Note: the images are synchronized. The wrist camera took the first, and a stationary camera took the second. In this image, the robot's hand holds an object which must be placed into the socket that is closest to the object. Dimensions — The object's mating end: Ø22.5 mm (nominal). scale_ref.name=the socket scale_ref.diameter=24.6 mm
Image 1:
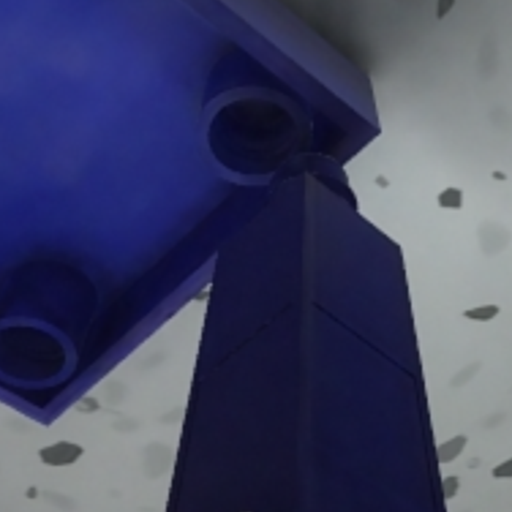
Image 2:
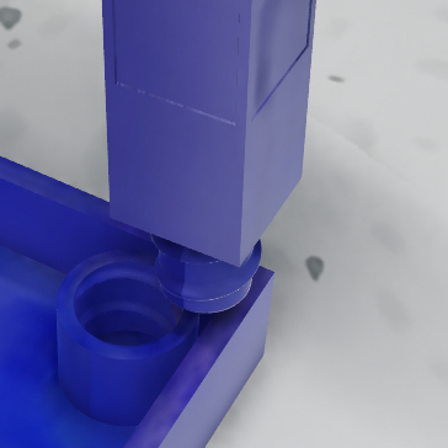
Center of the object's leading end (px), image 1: x=310, y=184
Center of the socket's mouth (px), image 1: x=253, y=137
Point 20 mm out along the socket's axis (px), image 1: x=248, y=182
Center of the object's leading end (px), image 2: x=205, y=279
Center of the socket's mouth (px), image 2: x=128, y=302
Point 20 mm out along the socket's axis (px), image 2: x=130, y=243
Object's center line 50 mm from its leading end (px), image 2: x=209, y=108
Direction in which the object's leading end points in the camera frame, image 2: [-0.01, 0.70, 0.71]
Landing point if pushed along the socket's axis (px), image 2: x=202, y=313
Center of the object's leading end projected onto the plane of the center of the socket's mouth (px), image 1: x=309, y=158

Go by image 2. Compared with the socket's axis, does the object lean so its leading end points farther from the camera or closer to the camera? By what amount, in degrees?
Closer, 2°

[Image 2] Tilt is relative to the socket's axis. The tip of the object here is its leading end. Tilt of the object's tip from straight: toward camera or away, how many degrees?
Toward, 2°

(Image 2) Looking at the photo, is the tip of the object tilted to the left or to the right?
To the right.

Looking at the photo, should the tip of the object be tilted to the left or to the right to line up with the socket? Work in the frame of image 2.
To the left.

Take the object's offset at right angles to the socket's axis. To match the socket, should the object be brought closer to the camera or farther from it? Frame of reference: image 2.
Farther

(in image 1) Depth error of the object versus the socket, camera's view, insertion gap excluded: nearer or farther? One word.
farther

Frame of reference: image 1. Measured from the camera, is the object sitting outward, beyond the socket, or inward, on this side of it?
Outward
